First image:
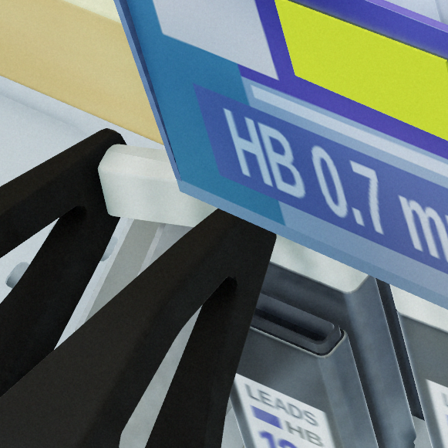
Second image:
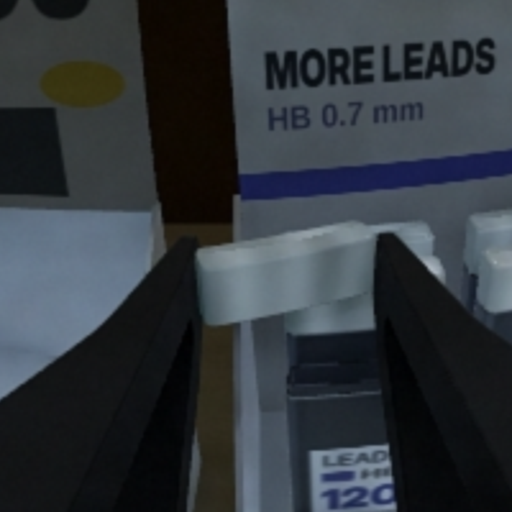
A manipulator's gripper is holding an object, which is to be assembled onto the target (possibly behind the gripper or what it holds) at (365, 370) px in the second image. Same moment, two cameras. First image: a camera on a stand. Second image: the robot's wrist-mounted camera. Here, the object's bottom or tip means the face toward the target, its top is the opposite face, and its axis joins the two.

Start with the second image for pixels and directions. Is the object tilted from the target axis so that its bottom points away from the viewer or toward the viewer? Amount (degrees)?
toward, 4 degrees
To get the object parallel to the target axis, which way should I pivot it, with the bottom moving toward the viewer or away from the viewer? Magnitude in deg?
away, 4 degrees
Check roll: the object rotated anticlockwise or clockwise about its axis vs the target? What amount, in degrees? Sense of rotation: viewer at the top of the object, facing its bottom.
anticlockwise, 18 degrees
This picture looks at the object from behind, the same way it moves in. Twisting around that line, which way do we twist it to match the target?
Clockwise.
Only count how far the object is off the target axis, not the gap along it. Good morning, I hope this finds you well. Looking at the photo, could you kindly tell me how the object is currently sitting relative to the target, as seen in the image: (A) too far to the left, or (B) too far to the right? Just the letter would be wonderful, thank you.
A
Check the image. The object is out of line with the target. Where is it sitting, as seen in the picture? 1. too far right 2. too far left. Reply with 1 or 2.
2
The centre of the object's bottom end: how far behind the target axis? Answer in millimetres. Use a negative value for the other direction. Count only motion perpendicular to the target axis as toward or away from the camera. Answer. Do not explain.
-1.0
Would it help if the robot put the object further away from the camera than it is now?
Yes
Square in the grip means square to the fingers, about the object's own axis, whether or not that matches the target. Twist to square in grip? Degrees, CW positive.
+20°
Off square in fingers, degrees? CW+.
-20°
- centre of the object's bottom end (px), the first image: (190, 212)
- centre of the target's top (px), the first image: (269, 308)
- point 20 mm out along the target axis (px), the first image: (248, 236)
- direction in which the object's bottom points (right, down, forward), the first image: [0.12, 0.75, 0.65]
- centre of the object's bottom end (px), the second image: (288, 300)
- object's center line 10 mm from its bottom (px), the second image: (286, 252)
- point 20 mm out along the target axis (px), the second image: (368, 293)
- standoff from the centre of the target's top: 19.4 mm
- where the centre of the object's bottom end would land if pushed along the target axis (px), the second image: (291, 374)
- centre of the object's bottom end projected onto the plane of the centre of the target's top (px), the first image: (211, 282)
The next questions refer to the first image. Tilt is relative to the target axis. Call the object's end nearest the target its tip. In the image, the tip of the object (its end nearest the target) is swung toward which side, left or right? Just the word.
left
